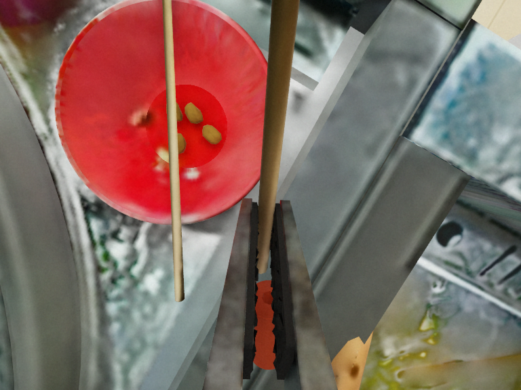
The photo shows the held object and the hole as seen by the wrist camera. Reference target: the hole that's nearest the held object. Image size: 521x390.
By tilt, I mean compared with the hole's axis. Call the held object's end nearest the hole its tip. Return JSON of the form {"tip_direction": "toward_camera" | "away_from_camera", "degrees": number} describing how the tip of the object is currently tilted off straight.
{"tip_direction": "away_from_camera", "degrees": 11}

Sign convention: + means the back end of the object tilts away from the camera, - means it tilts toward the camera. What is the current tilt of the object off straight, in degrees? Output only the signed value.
-11

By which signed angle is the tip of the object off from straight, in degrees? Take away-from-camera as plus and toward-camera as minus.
+11°

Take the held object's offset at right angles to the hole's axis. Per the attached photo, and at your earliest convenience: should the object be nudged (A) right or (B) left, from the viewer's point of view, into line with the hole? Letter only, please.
A

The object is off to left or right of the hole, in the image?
Left

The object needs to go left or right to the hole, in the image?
Right

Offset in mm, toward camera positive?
-7 mm

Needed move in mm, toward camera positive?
7 mm

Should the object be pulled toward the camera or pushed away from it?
pulled

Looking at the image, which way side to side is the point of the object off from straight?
Left
